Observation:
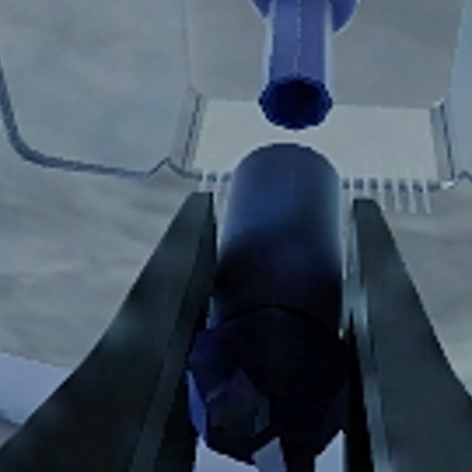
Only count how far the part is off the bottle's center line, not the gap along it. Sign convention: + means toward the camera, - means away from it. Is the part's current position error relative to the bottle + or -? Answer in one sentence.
The error is +.

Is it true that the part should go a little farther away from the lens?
Yes

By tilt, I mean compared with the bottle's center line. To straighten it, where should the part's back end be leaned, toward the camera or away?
It should be leaned away from the camera.
